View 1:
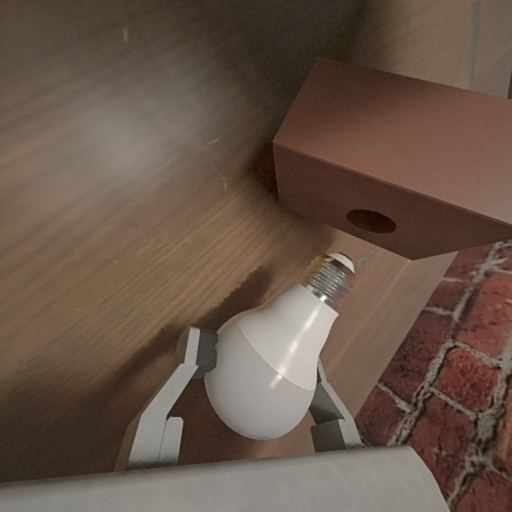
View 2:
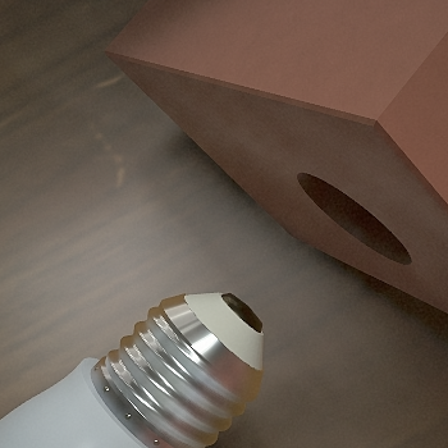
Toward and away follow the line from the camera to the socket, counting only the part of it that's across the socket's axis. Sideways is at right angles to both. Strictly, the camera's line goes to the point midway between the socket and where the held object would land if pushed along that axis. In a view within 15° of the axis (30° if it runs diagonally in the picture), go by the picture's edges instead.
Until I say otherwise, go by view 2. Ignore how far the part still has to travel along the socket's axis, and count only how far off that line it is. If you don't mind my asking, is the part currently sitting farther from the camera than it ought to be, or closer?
farther

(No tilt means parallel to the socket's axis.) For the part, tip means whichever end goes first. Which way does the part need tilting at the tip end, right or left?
Left

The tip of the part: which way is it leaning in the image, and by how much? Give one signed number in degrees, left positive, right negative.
-5°

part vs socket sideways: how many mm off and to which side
5.1 mm, left

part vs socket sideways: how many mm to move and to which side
5.1 mm, right

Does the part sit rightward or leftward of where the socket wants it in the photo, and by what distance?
Leftward, 5.1 mm

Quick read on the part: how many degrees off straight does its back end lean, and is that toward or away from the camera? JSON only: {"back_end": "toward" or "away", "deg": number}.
{"back_end": "away", "deg": 10}

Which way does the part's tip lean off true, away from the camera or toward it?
Toward
